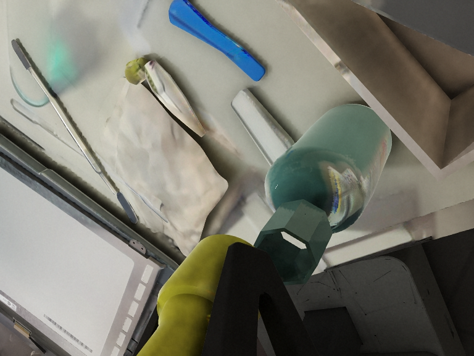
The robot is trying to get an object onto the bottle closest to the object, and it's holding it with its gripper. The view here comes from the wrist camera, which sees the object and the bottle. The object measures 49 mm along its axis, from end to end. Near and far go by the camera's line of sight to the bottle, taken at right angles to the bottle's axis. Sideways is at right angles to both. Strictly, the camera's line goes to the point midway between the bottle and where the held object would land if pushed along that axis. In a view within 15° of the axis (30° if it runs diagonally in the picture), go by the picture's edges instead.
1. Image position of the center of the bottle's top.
[283, 257]
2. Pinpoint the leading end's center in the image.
[234, 269]
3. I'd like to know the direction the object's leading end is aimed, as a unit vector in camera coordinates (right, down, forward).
[0.40, -0.42, 0.82]
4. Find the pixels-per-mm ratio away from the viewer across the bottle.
2.3
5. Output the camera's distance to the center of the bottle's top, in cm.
14.9 cm
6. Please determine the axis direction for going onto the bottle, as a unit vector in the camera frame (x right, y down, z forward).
[0.42, -0.39, 0.82]
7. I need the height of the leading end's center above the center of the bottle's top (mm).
13
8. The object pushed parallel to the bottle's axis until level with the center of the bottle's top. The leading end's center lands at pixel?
[249, 249]
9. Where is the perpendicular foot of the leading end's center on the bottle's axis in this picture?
[269, 279]
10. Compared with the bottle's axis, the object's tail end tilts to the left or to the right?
right
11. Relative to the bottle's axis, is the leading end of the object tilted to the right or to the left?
left
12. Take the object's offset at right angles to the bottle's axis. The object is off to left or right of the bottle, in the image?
Left
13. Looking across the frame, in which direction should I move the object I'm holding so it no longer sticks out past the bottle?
To the right.
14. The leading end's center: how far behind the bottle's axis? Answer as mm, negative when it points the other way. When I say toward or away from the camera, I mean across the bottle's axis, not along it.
+6
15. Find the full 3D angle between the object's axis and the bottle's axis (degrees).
2
